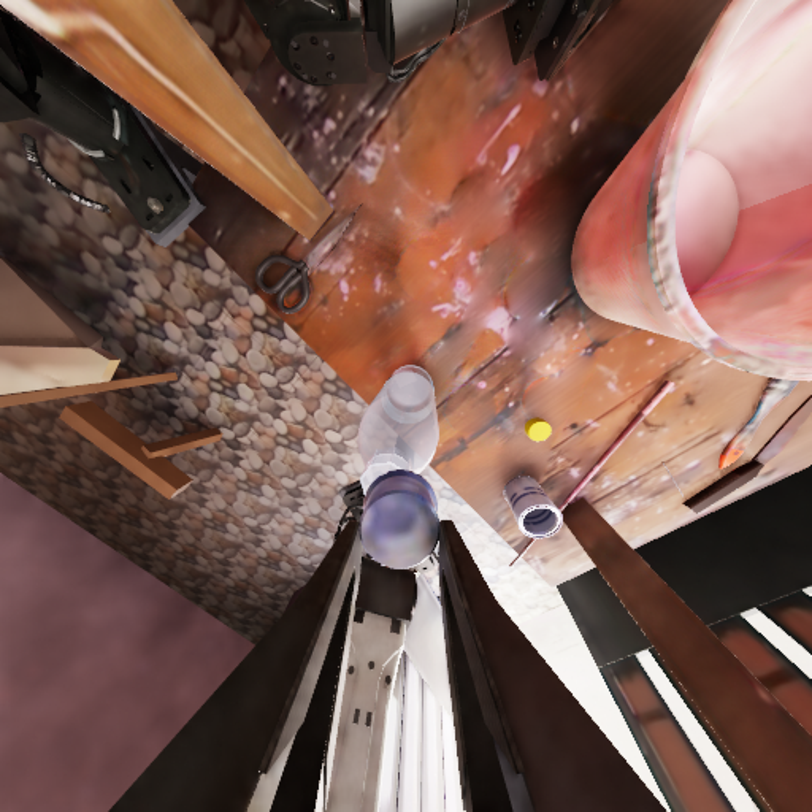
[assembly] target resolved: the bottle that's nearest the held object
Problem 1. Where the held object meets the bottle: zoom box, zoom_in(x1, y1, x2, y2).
zoom_in(300, 430, 470, 600)
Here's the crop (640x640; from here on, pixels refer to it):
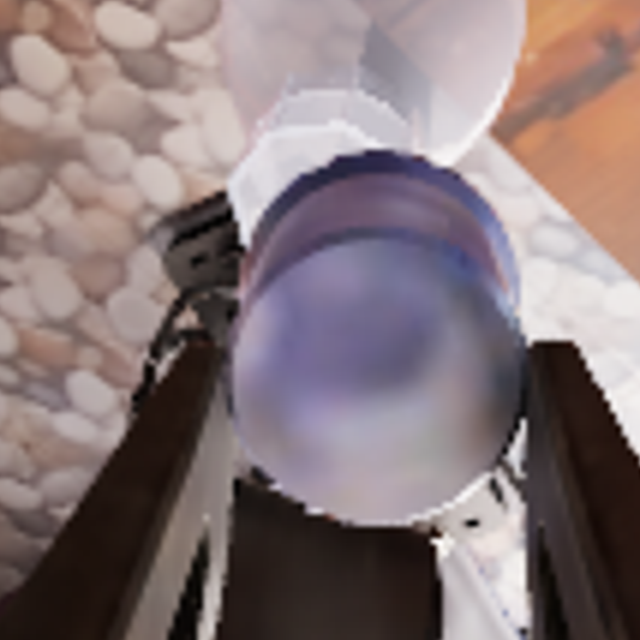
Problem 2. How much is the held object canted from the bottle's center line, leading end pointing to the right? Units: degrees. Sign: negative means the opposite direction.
-2
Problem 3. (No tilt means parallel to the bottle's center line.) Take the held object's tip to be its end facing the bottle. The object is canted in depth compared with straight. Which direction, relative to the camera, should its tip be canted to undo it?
Toward the camera
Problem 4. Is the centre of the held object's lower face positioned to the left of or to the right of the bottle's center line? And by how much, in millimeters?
8.8 mm right
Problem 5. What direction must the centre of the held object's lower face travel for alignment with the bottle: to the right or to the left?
left
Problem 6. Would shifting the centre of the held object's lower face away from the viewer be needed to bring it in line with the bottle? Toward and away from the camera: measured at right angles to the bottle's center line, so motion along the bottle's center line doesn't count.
yes
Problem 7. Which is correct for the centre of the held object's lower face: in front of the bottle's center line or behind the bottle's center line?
in front
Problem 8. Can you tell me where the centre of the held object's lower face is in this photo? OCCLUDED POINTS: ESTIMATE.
(379, 286)
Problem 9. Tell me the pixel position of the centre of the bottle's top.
(325, 206)
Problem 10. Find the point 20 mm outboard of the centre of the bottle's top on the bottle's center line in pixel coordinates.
(298, 313)
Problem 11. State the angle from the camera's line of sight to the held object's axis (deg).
25
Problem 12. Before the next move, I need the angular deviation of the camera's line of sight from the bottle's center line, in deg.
37
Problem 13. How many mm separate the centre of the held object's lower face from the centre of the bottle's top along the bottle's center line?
16.3 mm
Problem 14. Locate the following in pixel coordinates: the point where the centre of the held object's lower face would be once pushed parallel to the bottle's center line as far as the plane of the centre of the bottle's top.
(391, 201)
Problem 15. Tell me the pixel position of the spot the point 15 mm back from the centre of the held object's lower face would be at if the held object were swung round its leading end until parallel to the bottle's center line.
(365, 389)
